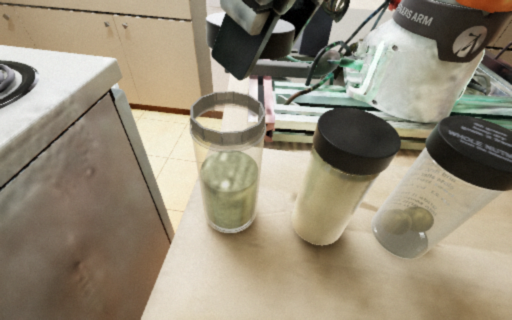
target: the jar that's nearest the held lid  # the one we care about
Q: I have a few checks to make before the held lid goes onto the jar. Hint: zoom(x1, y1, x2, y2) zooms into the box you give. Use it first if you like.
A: zoom(150, 0, 340, 190)
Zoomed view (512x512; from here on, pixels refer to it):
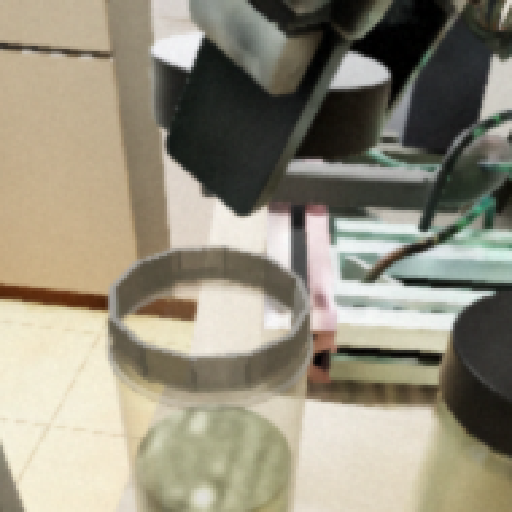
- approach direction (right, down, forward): [-0.06, 0.71, 0.71]
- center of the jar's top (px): x=210, y=296
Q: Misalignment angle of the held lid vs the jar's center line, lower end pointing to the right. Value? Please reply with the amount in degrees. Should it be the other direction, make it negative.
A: -2
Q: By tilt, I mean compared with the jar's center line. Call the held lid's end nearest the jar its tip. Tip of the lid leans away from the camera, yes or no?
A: No
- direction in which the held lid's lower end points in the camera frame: [-0.10, 0.76, 0.64]
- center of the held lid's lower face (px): x=268, y=122
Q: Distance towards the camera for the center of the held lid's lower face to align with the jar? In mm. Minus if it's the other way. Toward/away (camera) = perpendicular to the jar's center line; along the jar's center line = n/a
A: 28.1
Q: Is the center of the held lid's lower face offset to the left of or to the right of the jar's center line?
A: right
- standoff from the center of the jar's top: 27.0 mm
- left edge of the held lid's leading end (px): x=152, y=111
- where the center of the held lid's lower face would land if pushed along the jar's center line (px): x=263, y=234
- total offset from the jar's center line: 30.6 mm
